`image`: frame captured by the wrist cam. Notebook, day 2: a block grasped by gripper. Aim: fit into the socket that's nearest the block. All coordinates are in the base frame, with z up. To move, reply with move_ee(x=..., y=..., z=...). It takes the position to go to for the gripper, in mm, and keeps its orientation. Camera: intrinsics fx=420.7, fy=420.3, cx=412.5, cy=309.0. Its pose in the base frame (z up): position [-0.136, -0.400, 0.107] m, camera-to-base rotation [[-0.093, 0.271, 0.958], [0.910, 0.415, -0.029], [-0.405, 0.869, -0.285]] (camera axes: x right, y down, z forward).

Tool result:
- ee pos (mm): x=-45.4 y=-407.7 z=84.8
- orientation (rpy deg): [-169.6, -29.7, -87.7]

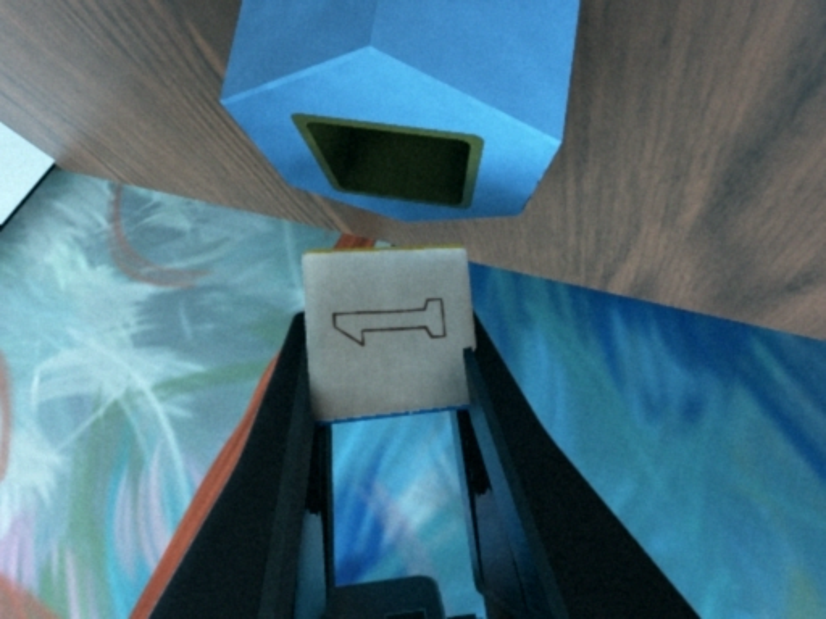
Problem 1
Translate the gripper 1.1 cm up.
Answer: move_ee(x=-45.4, y=-407.7, z=95.8)
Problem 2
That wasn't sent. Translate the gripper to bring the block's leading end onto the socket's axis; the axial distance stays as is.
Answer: move_ee(x=-46.3, y=-407.7, z=85.0)
